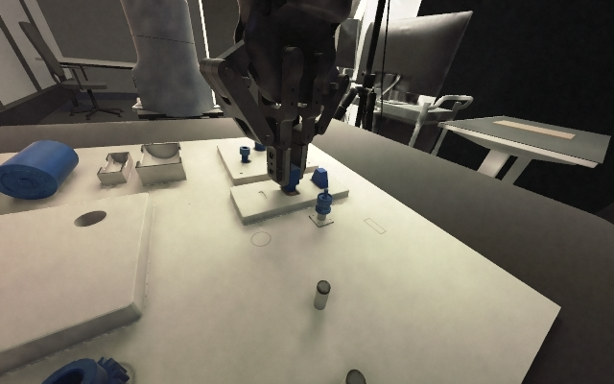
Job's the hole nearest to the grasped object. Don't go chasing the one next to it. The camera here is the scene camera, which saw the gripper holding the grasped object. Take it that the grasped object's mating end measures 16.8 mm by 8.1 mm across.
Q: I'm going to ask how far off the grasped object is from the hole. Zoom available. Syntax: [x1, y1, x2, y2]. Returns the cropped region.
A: [250, 140, 350, 240]
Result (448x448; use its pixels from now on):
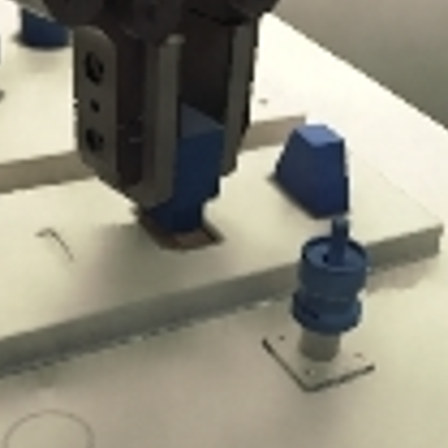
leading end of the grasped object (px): [168, 217]
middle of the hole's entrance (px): [174, 222]
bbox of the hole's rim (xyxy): [139, 198, 215, 246]
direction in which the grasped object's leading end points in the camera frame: [-0.09, 0.85, 0.53]
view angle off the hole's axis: 58 degrees
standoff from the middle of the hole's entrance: 0.7 mm
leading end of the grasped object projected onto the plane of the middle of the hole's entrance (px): [168, 219]
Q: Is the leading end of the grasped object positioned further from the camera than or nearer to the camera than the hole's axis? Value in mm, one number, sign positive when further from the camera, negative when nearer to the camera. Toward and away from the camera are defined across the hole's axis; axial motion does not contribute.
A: 1.1
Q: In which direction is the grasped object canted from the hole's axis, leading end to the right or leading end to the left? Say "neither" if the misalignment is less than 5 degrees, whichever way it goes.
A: neither
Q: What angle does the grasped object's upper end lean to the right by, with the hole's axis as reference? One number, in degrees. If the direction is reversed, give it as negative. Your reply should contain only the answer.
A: -1
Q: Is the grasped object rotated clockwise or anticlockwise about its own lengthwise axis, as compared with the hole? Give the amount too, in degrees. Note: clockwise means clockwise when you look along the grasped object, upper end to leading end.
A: anticlockwise, 10 degrees
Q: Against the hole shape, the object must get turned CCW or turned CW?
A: CW
